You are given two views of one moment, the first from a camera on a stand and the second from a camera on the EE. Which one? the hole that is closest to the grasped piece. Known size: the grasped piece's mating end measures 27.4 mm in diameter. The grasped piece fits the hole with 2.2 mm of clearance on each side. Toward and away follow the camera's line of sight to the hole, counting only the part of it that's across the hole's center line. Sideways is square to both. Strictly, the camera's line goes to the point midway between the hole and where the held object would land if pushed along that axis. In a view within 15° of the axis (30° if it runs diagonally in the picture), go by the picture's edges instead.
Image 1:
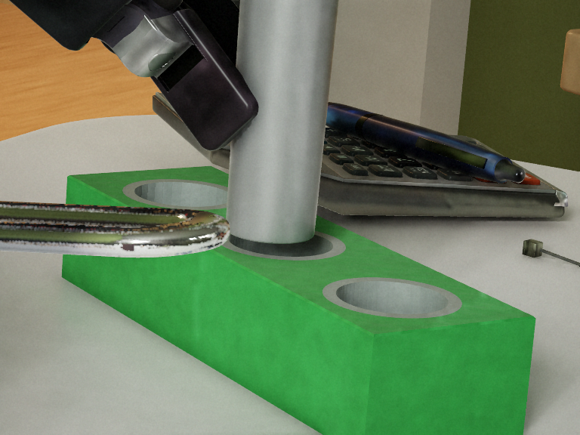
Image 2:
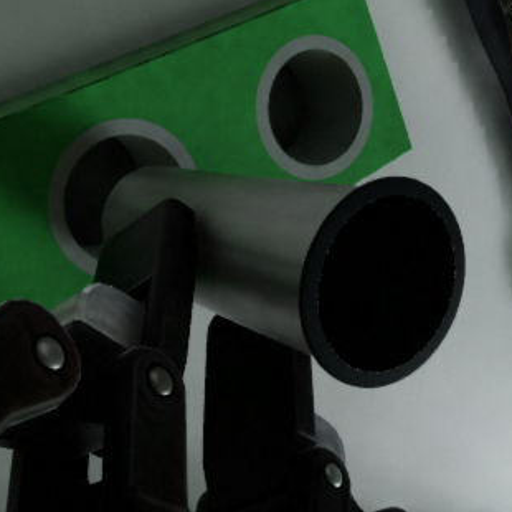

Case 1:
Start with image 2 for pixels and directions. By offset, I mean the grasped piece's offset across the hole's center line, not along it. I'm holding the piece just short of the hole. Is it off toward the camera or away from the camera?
It's off away from the camera.
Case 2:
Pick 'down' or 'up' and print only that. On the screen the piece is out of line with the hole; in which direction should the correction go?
up
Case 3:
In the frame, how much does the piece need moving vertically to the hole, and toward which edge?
2.8 mm, toward the top edge
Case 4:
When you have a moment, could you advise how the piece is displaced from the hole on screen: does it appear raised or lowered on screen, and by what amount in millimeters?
Lowered, 2.8 mm
